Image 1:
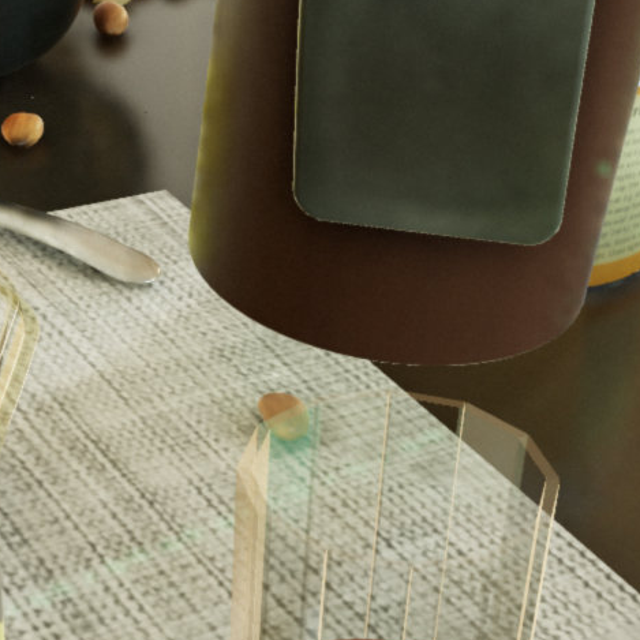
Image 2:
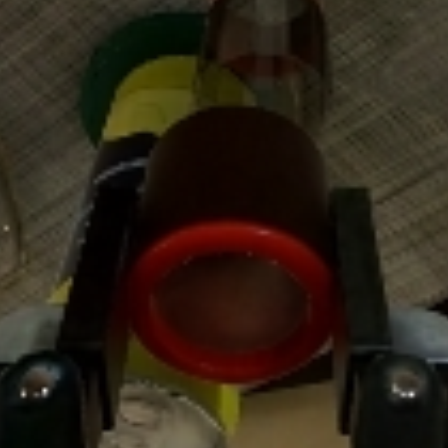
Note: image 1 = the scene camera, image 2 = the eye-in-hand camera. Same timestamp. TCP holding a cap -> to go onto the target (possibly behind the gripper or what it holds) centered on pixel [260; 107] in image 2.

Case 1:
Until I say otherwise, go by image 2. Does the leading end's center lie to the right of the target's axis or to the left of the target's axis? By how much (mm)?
Left, 4.0 mm

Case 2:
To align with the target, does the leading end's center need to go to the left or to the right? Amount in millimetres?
Right, 4.0 mm

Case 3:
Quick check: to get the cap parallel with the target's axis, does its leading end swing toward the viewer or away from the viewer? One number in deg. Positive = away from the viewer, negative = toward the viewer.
-3.5

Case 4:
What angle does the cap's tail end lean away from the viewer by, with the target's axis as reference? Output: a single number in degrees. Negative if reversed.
-3.5

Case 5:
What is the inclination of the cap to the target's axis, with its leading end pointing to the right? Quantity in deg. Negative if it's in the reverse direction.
-0.9

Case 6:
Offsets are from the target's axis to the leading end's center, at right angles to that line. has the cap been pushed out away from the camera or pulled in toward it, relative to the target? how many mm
pushed out away from the camera, 3.6 mm
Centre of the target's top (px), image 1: (399, 473)
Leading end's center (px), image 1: (388, 260)
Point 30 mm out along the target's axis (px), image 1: (426, 204)
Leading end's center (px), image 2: (236, 180)
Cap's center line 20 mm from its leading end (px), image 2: (232, 246)
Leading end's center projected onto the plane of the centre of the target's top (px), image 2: (242, 118)
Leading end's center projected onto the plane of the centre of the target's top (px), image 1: (371, 447)

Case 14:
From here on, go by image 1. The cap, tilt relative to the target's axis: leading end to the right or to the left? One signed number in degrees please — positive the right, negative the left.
-3.4

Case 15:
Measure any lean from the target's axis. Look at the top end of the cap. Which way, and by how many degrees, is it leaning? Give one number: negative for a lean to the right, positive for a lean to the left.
-3.4°
